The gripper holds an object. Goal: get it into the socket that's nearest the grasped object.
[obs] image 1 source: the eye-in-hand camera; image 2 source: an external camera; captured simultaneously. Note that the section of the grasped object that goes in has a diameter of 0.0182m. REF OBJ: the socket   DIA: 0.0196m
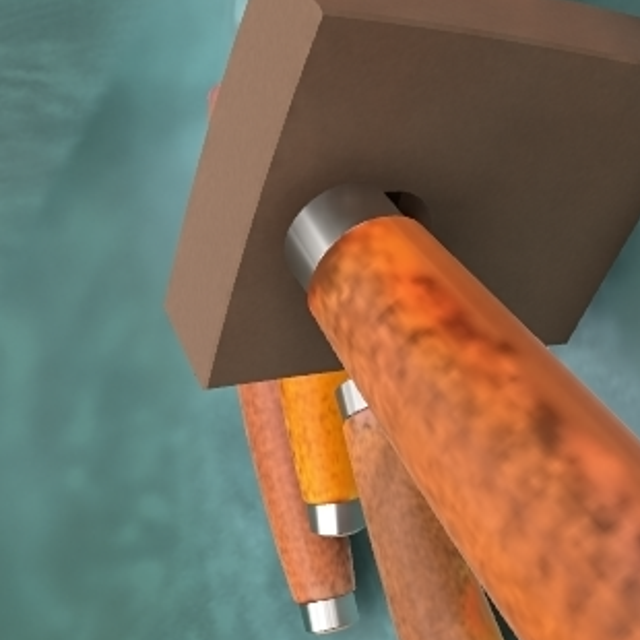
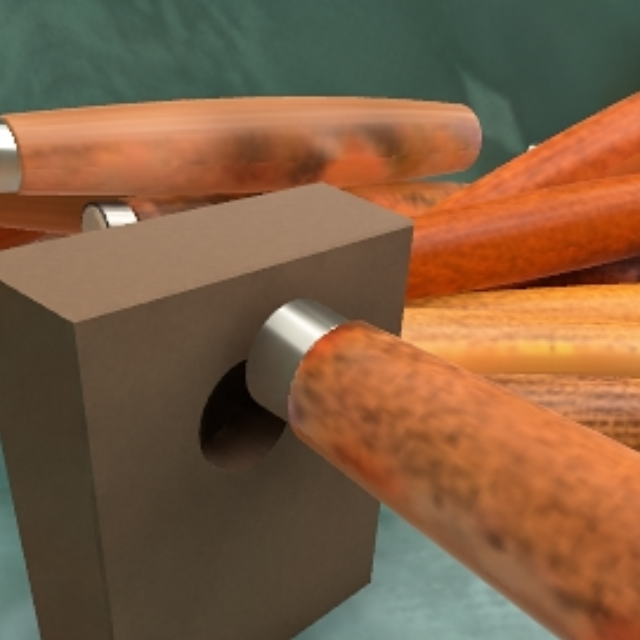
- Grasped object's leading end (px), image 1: (332, 225)
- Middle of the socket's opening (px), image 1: (376, 242)
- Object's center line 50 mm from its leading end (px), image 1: (527, 470)
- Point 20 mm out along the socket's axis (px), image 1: (435, 325)
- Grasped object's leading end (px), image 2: (281, 349)
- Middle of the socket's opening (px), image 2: (248, 415)
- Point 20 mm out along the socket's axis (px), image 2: (343, 470)
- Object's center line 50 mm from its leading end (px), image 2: (551, 516)
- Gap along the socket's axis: 2 mm
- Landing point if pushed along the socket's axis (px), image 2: (273, 344)
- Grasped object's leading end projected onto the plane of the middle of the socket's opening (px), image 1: (327, 217)
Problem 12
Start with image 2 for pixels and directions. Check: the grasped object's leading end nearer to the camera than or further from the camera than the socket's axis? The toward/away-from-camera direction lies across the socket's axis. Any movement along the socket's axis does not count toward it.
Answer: Nearer
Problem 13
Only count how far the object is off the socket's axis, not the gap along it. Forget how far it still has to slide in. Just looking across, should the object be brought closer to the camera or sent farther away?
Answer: farther away
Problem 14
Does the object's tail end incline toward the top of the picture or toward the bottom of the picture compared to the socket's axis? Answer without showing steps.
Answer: Down
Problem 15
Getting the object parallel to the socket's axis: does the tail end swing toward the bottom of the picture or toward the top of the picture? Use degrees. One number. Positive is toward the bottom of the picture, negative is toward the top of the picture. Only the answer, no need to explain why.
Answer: -3
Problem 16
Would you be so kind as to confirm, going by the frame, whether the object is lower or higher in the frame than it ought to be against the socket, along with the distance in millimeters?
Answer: Higher, 11 mm
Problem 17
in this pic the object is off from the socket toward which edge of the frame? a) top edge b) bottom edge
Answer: a
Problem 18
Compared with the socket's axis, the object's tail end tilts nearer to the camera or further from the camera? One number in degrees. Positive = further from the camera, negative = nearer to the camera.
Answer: +2
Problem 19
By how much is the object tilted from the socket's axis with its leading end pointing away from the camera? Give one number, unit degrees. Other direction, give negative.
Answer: -2
